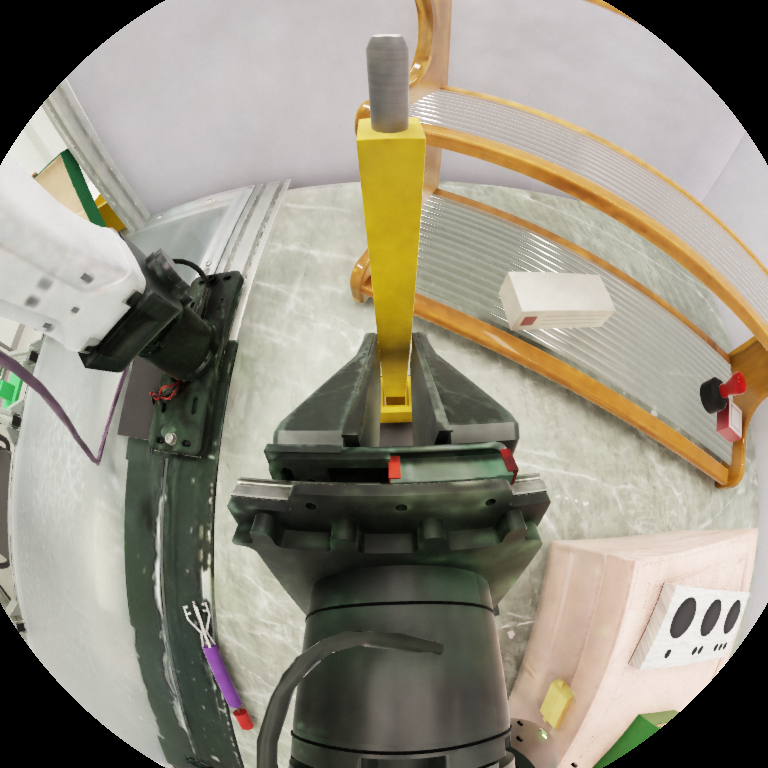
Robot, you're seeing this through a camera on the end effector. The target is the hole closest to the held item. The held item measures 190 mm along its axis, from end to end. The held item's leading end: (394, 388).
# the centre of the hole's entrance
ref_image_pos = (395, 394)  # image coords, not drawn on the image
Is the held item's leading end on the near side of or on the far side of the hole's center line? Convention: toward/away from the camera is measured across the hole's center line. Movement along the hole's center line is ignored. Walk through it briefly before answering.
Leading end at (394, 388), hole at (395, 394)
Gap along the axis ≈ 4.3 mm
Pushed straight in, it lands at (394, 390)
Its miss has a component of 4.1 px to the far side
Scale that way ≈ 1.37 px/mm
Offset = 4.1 / 1.37 = 3.0 mm
Answer: Far side
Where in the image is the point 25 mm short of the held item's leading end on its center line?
(394, 374)
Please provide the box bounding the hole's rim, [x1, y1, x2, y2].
[383, 382, 408, 406]
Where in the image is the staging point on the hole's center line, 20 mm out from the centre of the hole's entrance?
(395, 384)
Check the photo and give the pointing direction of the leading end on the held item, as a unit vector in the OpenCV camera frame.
[0.03, 0.35, 0.94]
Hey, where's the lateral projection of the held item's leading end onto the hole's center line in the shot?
(395, 392)
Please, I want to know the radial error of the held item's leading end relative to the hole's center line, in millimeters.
3.0
